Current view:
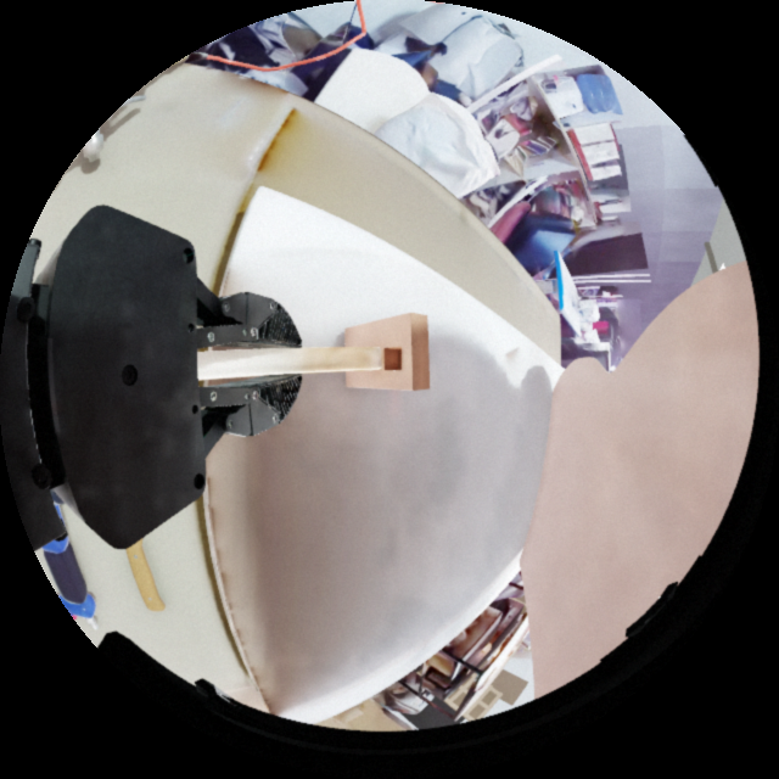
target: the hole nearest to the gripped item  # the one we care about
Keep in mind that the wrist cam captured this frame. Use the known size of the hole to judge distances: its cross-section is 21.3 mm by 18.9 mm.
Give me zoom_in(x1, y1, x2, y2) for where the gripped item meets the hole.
zoom_in(260, 240, 430, 410)
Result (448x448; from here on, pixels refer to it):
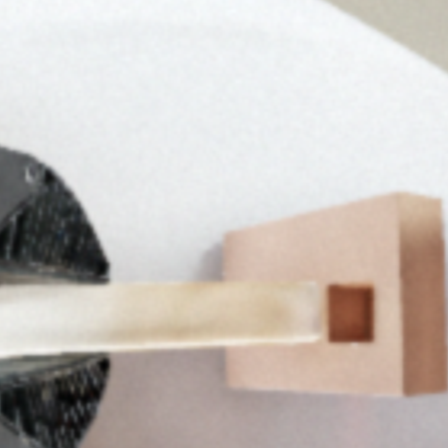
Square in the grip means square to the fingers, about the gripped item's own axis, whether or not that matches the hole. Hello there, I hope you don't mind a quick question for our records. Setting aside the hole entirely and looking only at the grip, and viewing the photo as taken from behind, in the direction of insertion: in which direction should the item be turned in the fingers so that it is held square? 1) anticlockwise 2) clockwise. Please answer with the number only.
2
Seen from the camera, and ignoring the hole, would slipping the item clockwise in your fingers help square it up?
Yes
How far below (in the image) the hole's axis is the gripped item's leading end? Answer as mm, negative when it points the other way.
0.5
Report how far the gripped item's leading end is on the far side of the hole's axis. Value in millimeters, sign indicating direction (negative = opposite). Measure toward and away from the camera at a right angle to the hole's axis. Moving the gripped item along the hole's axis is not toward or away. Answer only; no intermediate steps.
14.8
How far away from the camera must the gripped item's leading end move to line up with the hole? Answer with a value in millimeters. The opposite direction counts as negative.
-14.8
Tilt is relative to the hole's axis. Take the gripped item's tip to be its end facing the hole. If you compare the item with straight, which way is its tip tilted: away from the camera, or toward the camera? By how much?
Toward the camera, 11.5 degrees
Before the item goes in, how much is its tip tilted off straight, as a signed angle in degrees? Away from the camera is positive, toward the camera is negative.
-11.5°
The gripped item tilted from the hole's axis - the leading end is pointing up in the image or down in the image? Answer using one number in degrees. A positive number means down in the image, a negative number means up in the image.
-0.7
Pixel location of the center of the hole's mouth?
[349, 312]
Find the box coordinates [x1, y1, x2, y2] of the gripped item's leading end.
[291, 282, 323, 343]
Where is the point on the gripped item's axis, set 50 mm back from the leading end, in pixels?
[154, 316]
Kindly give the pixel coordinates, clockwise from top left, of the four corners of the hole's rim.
[326, 284], [373, 279], [375, 342], [327, 343]
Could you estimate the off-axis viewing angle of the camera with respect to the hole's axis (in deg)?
46.9°
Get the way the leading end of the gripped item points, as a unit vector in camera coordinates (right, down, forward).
[0.86, -0.06, 0.51]
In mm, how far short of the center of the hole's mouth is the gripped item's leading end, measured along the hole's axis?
4.8 mm
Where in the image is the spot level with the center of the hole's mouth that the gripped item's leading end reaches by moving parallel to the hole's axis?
[318, 313]
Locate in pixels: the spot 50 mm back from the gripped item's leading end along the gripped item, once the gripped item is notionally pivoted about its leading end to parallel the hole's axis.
[168, 314]
